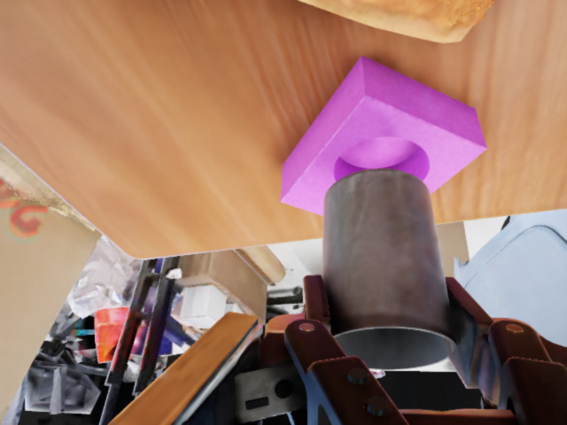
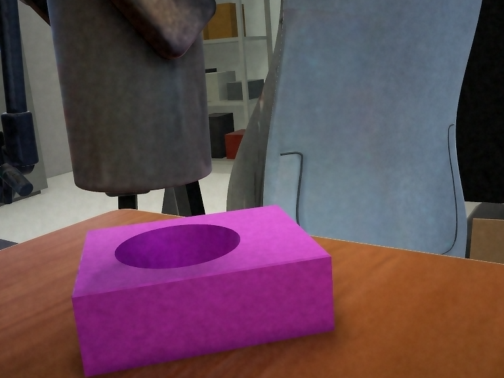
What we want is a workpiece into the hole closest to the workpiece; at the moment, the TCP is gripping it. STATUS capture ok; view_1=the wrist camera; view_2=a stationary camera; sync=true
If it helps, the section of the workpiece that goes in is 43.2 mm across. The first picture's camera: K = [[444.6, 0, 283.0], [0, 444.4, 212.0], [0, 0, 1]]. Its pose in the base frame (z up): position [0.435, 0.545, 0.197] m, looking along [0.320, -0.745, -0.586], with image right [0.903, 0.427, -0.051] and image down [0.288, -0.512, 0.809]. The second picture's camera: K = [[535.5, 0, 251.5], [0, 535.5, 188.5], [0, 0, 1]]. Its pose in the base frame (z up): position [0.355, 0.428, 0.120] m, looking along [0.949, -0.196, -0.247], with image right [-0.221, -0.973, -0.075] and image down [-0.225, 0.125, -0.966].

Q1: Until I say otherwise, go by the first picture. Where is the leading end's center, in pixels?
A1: (375, 201)

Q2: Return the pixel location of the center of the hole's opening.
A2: (380, 170)

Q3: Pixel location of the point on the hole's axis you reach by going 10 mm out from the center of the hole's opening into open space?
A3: (382, 187)

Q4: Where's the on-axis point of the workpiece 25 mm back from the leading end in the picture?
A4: (379, 254)

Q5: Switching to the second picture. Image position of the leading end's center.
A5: (145, 176)

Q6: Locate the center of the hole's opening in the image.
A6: (178, 244)

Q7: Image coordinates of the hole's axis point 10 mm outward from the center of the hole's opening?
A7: (175, 217)

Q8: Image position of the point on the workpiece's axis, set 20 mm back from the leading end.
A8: (138, 113)

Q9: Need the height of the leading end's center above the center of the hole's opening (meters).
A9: 0.0282

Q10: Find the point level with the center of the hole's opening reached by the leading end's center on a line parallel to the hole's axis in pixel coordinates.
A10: (155, 258)

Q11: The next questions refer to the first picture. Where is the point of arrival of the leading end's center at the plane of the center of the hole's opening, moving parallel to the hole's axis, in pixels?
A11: (371, 151)

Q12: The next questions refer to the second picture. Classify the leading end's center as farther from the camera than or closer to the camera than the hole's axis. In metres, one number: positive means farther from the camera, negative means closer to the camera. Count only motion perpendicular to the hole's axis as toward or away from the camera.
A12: -0.0114

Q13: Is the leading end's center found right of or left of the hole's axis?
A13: Left

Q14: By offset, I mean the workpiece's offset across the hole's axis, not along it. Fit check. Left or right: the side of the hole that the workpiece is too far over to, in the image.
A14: Left

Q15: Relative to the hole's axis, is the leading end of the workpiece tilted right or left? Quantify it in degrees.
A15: 0.9 deg left
